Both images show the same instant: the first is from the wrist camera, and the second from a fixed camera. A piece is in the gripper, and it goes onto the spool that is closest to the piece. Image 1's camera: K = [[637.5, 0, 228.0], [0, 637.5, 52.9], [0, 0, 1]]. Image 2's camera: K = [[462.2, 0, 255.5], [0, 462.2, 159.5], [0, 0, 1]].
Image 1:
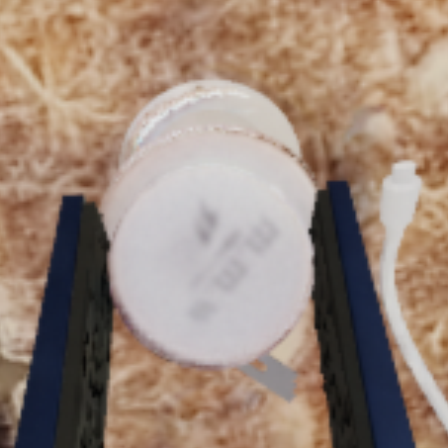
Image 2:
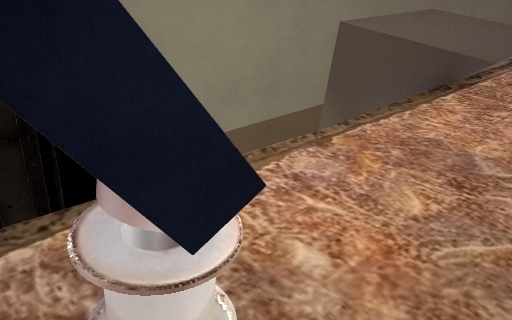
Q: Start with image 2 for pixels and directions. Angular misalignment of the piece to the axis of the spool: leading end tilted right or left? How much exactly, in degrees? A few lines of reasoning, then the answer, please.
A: Leading end at [164, 197]
10 mm back along its center line: [168, 167]
If it were straight, that would be at [163, 168]
The difference has a component of 5.7 px right
At about 3.49 px/mm, that's 5.7 / 3.49 = 1.6 mm
Its back end leans asin(1.6 / 10) = 9° that way, so its leading end points left
Answer: left, 9°

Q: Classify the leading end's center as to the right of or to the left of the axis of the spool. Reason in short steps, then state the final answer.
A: Leading end at [164, 197], spool at [158, 228]
Gap along the axis ≈ 10.2 mm
Pushed straight on, it lands at [165, 224]
Its miss has a component of 7.3 px right
Scale that way ≈ 3.3 px/mm
Offset = 7.3 / 3.3 = 2.2 mm
Answer: right

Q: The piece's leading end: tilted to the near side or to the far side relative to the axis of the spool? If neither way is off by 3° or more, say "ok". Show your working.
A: If it were straight, the piece would be seen about 57° from end-on
It's seen about 62° from end-on
Its back end leans 62 - 57 = 5° to the far side, so its leading end points to the near side
Answer: near side

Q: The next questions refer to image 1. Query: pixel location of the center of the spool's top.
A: [214, 239]

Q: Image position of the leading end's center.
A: [211, 252]

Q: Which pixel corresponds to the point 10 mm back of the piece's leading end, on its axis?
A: [211, 269]

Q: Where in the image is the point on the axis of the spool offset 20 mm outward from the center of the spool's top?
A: [217, 289]

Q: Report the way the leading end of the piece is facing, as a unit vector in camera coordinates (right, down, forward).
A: [-0.01, -0.02, 1.00]

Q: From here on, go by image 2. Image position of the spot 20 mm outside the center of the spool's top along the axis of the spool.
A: [155, 172]

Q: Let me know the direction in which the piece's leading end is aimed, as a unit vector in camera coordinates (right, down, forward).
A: [-0.20, 0.91, 0.37]

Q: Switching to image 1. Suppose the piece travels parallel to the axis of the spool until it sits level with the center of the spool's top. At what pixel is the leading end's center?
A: [210, 228]

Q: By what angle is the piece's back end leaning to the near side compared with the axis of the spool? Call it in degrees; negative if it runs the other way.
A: 10

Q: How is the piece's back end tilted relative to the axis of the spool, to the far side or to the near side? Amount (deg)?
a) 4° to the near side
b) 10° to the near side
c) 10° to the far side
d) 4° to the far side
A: b
